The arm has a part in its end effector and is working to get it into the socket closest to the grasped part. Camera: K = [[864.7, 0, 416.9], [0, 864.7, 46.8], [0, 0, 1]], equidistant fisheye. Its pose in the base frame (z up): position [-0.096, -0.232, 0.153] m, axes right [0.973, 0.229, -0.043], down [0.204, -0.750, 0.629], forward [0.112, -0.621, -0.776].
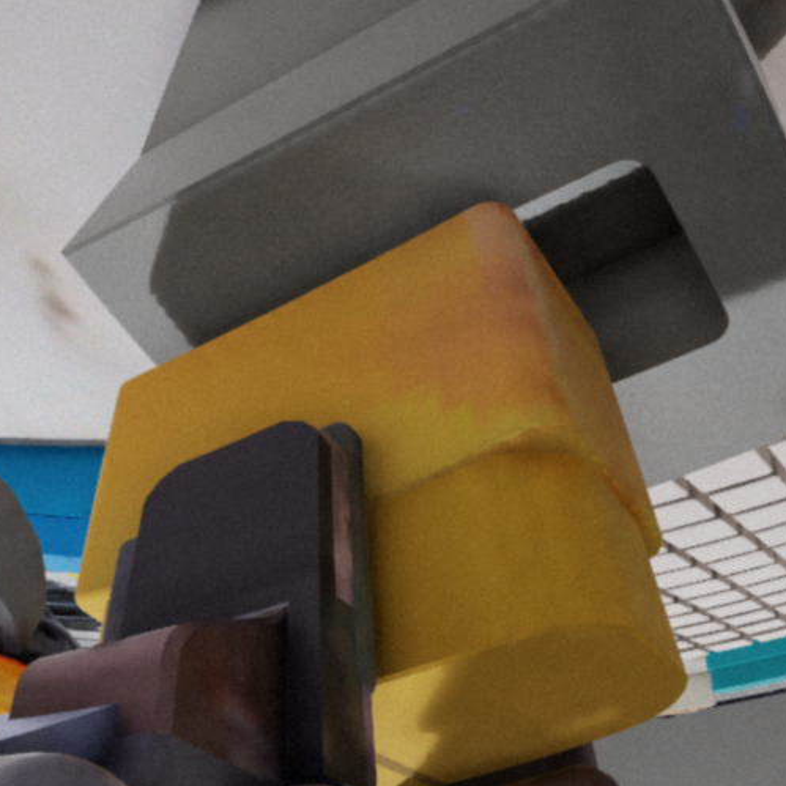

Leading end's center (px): [352, 376]
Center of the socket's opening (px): [480, 338]
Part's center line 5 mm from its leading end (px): [353, 400]
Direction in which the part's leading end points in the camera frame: [-0.08, -0.38, 0.92]
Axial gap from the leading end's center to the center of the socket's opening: 7.5 mm
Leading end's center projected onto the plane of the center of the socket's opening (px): [362, 342]
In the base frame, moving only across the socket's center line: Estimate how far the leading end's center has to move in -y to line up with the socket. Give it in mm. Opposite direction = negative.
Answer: -7.0
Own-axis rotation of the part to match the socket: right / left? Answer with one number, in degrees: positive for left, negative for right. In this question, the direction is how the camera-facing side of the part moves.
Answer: +1
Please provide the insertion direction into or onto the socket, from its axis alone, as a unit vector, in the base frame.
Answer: [0.15, -0.27, -0.95]
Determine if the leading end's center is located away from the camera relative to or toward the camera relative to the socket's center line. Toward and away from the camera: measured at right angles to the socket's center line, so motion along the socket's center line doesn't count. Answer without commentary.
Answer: Away
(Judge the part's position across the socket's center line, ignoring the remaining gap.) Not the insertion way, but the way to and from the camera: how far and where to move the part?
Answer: 5.0 mm closer to the camera
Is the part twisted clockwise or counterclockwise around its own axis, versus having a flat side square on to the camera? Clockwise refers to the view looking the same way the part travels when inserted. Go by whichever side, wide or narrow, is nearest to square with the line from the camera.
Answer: Counterclockwise
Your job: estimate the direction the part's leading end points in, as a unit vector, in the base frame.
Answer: [-0.05, -0.30, -0.95]
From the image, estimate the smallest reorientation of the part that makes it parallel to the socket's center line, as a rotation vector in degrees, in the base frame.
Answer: [2, -11, 3]
